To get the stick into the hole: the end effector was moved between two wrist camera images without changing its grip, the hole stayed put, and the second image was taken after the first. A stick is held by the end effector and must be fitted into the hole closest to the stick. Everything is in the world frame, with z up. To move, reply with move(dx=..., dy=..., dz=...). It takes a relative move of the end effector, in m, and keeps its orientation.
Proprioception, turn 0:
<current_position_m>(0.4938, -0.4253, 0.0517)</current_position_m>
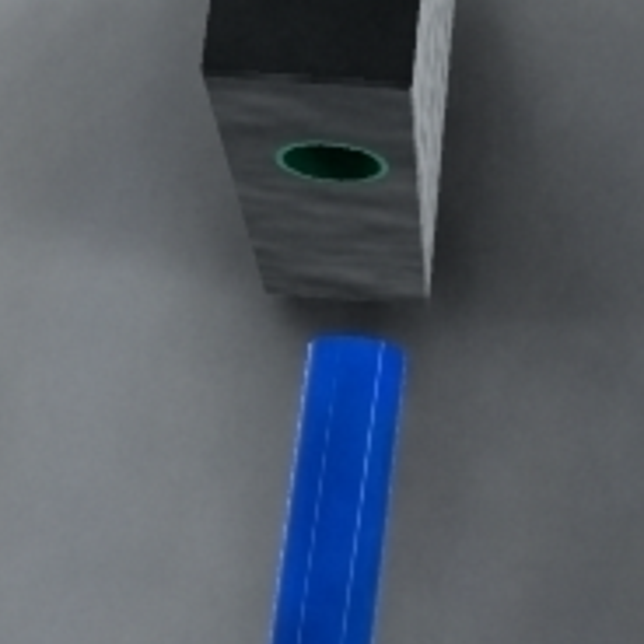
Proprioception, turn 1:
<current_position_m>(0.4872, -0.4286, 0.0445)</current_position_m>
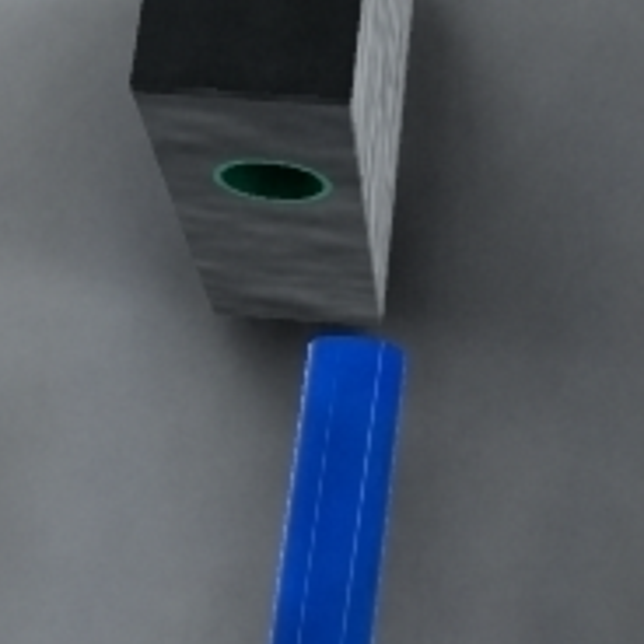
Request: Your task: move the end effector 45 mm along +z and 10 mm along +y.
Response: move(dx=0.0000, dy=0.0100, dz=0.0450)
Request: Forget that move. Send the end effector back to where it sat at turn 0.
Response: move(dx=0.0066, dy=0.0033, dz=0.0072)
